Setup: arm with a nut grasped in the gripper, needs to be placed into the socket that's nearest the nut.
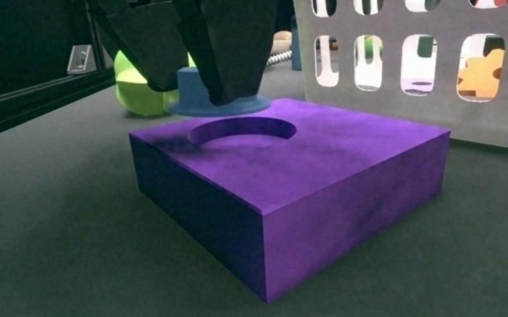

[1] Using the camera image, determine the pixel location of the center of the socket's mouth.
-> (242, 130)
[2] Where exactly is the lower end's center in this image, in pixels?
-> (220, 106)
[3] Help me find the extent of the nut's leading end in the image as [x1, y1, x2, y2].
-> [167, 98, 271, 118]
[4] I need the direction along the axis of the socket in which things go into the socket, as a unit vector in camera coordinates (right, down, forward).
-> [0.05, 0.93, 0.37]
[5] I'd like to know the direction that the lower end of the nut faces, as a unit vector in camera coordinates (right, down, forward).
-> [0.03, 0.94, 0.34]
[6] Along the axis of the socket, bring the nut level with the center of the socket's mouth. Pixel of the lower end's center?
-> (222, 137)
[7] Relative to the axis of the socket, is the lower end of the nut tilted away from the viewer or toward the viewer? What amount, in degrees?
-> Toward, 1.7 deg
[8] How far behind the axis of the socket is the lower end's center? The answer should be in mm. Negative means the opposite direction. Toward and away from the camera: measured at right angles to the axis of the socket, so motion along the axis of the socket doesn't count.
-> -6
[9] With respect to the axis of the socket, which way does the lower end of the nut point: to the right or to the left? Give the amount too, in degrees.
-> Left, 1.7 deg
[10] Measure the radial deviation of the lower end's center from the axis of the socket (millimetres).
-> 9 mm
